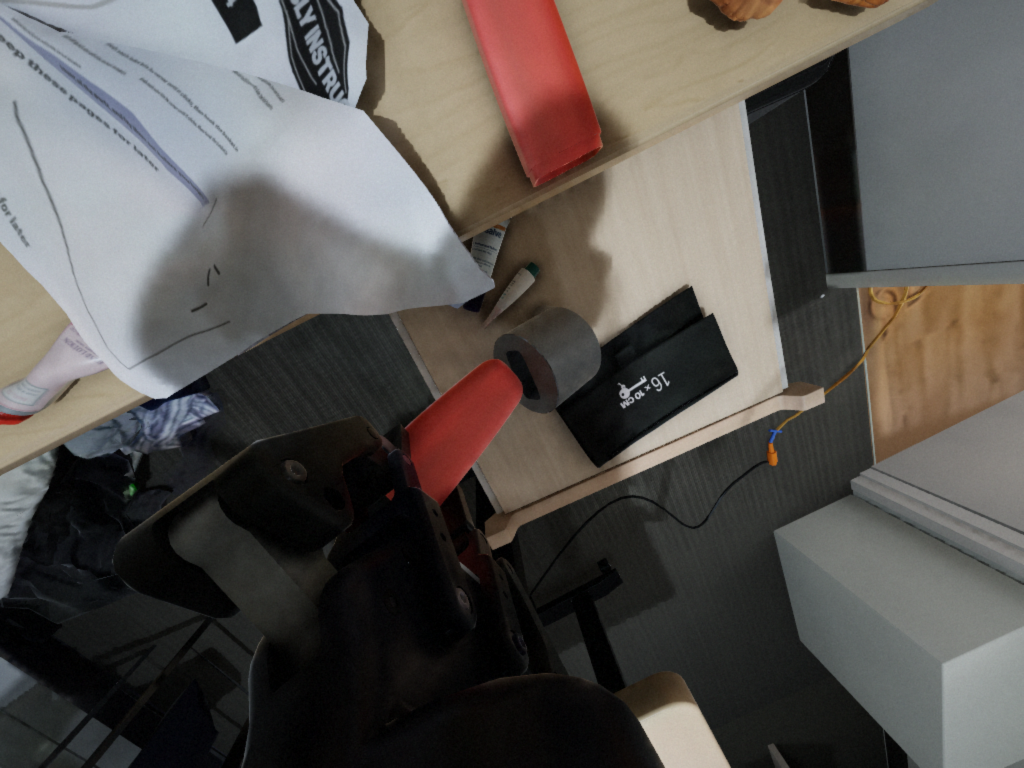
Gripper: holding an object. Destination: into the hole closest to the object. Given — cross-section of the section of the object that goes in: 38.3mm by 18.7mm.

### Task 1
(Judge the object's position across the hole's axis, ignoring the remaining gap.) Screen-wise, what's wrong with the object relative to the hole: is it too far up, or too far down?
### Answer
It's too far up on the screen.
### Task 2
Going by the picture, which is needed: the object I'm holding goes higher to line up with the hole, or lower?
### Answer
lower
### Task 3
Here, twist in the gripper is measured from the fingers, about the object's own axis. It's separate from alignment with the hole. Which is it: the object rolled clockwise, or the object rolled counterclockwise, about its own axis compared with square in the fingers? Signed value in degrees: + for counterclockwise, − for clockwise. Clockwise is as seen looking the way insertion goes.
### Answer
+15
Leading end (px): (509, 371)
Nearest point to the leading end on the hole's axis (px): (515, 381)
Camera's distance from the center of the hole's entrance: 21.5 cm
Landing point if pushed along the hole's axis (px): (516, 366)
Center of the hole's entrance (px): (522, 375)
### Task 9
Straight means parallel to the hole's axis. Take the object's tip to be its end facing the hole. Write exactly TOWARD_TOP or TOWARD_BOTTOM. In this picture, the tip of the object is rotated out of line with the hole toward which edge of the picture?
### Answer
TOWARD_TOP
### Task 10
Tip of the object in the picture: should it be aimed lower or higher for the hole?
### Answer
lower
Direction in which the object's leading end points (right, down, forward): [0.58, -0.65, 0.49]
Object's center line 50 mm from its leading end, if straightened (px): (450, 410)
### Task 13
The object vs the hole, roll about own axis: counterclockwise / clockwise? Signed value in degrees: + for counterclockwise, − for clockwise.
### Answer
+14
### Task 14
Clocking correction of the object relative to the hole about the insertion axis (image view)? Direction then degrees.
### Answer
CW 14 deg
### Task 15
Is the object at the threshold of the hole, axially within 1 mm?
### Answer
No
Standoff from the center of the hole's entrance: 8 mm
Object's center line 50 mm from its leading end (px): (461, 423)
